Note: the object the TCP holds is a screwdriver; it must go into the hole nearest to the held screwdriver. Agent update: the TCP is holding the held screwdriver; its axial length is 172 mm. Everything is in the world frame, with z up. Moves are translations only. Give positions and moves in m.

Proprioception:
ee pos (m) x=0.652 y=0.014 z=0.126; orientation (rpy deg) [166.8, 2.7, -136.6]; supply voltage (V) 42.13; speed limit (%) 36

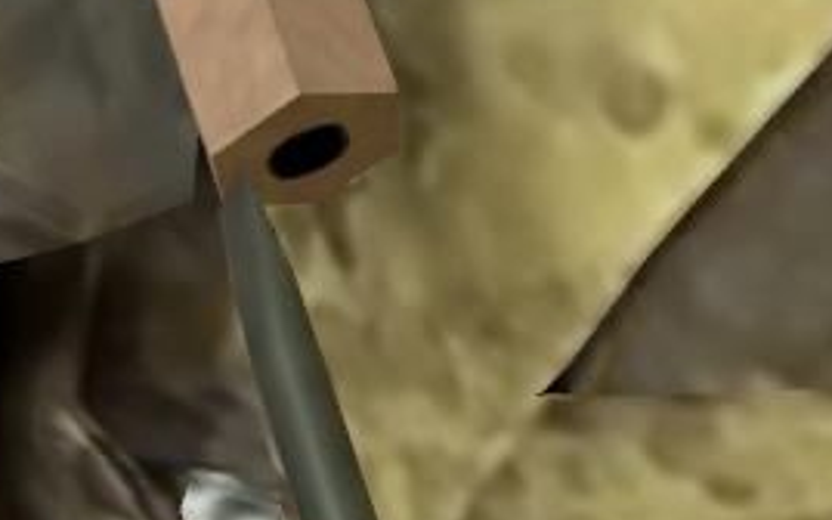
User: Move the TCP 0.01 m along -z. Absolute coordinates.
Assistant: x=0.652 y=0.014 z=0.116
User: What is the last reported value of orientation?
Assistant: [166.8, 2.7, -136.6]
